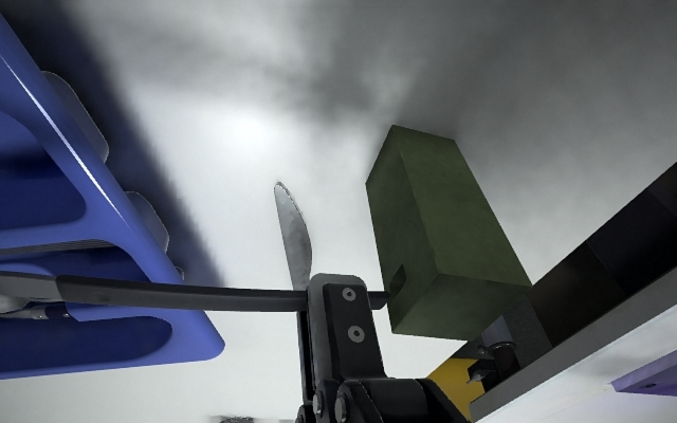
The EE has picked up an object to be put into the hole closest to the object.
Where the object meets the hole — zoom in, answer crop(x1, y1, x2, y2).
crop(330, 230, 460, 360)
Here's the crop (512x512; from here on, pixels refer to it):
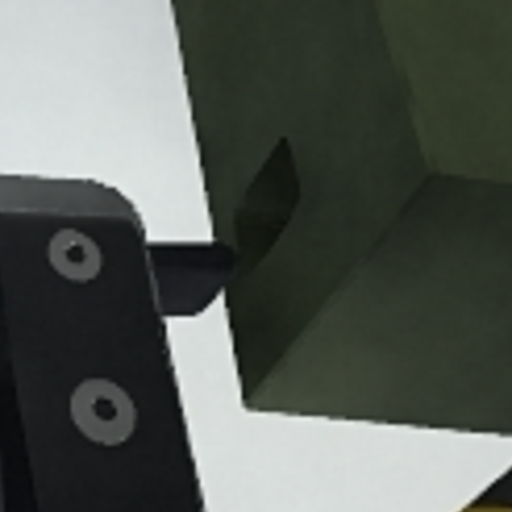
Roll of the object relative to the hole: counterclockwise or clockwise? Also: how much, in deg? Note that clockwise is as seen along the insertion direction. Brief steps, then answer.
Across its leading end, its midline runs from [218, 265] to [226, 297]
Matched to the hole, that would run from [218, 266] to [226, 297]
So it's rolled about 1° clockwise
Answer: 1° clockwise
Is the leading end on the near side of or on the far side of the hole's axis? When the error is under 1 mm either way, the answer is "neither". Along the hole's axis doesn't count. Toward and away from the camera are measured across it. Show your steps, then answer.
Leading end at [222, 281], hole at [265, 208]
Gap along the axis ≈ 2.3 mm
Pushed straight in, it lands at [243, 284]
Its miss has a component of 15.5 px to the far side
Scale that way ≈ 4.08 px/mm
Offset = 15.5 / 4.08 = 3.8 mm
Answer: Far side
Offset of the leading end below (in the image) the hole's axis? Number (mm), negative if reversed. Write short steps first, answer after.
Leading end at [222, 281], hole at [265, 208]
Gap along the axis ≈ 2.3 mm
Pushed straight in, it lands at [243, 284]
Its miss has a component of 78.3 px toward the bottom of the picture
Scale that way ≈ 9.89 px/mm
Offset = 78.3 / 9.89 = 7.9 mm
Answer: 7.9
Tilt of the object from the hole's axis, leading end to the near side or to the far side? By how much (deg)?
4° to the far side
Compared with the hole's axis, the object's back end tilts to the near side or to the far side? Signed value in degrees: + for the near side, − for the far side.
4
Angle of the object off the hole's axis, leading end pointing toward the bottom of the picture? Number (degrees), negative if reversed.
-3
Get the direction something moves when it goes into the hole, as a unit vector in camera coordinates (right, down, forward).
[0.95, 0.17, 0.24]
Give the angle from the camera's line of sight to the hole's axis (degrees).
65
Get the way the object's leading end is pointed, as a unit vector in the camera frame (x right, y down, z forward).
[0.94, 0.12, 0.32]
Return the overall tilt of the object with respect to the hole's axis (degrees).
5
